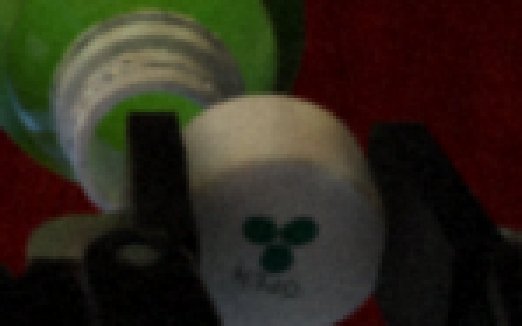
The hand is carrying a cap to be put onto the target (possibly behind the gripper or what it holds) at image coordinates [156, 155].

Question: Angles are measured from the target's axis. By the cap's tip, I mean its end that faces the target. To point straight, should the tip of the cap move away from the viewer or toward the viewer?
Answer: away
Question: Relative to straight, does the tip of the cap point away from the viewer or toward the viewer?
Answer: toward
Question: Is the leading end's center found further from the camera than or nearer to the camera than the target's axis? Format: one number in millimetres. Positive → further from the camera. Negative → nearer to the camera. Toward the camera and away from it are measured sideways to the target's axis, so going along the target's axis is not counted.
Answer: 4.0
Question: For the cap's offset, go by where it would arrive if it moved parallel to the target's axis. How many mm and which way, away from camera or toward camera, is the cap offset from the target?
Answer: 4.0 mm away from the camera.
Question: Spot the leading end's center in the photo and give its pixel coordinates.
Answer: (259, 182)
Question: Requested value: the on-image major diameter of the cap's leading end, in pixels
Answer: 211 px
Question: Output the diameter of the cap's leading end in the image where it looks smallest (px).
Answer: 175 px
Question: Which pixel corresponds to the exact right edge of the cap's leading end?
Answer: (364, 160)
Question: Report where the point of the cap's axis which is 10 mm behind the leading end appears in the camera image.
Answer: (269, 221)
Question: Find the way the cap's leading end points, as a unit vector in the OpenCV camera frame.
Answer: [0.06, -0.42, 0.91]
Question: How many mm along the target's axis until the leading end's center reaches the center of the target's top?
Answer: 8.1 mm
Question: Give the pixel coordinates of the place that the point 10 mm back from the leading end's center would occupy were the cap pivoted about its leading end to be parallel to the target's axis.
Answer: (271, 215)
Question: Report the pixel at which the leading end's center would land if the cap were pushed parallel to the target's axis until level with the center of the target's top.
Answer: (251, 157)
